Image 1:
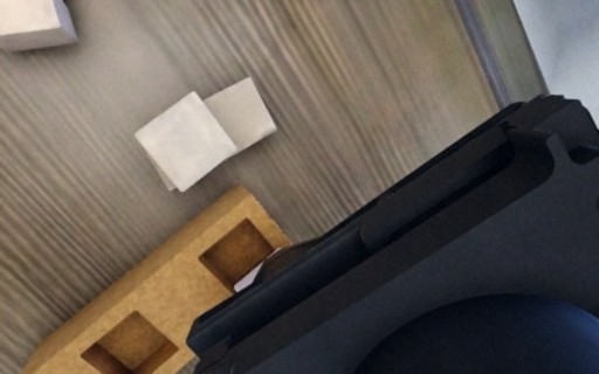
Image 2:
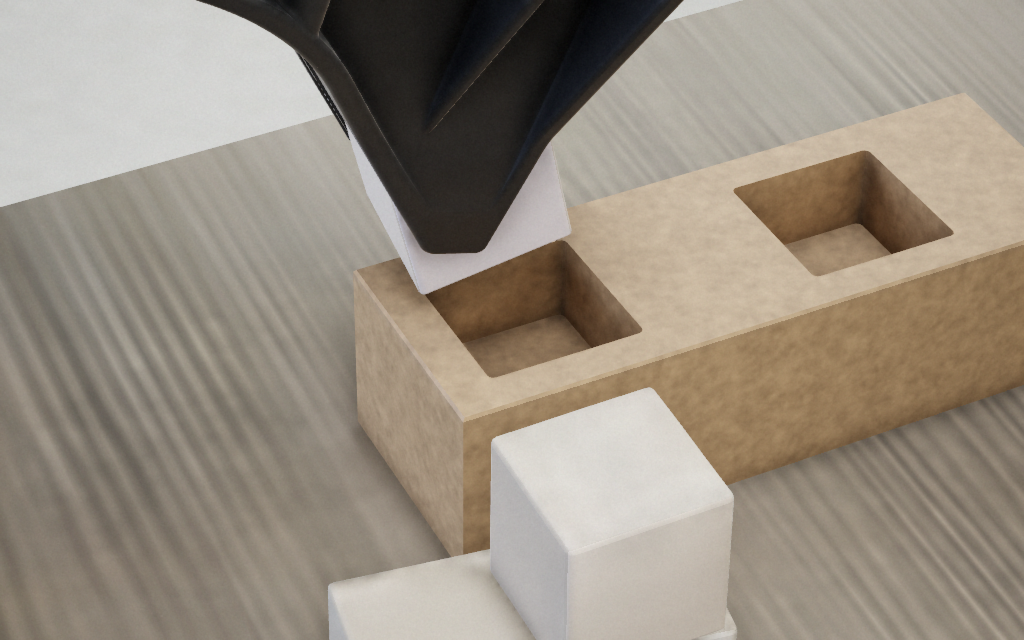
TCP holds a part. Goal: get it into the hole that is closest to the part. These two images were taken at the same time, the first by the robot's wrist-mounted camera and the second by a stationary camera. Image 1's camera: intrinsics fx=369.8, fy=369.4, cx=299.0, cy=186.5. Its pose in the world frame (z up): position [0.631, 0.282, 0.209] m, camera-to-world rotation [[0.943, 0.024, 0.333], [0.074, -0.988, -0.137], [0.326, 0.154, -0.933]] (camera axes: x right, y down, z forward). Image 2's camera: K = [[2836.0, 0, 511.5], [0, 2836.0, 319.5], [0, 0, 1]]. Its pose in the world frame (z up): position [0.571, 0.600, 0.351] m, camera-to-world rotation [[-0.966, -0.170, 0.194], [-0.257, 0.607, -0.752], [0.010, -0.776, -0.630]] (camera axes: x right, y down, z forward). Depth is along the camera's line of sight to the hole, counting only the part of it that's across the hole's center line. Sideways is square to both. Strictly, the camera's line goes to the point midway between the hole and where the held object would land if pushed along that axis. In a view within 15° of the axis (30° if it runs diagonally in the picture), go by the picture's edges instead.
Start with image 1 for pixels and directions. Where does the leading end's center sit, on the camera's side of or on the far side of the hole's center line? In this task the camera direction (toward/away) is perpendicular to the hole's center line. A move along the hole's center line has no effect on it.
Far side
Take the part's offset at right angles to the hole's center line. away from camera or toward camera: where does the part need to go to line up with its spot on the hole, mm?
toward camera, 19.0 mm
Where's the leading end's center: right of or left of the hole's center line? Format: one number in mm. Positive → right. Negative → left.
5.8
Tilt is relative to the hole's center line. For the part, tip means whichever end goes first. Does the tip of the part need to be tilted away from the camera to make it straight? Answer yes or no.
no
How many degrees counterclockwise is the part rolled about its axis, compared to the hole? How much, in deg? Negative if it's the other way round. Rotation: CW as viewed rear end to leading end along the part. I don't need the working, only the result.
-6
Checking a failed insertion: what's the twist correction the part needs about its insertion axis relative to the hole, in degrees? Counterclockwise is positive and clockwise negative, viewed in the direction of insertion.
6°
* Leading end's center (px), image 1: (273, 289)
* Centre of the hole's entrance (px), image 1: (241, 258)
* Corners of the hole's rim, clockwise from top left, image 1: (196, 257), (247, 216), (283, 259), (236, 299)
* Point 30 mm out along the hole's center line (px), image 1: (254, 283)
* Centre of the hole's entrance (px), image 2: (529, 306)
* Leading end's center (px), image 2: (468, 212)
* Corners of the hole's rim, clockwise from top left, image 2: (415, 282), (566, 238), (644, 331), (489, 380)
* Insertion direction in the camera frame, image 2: [-0.01, 0.78, 0.63]
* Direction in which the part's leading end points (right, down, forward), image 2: [0.17, 0.63, 0.76]
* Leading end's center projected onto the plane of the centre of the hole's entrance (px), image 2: (468, 249)
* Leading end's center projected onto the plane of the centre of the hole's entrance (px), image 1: (269, 282)
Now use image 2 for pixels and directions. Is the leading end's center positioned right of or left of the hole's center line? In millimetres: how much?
11.0 mm left
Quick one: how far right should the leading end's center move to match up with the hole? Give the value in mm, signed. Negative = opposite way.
11.0
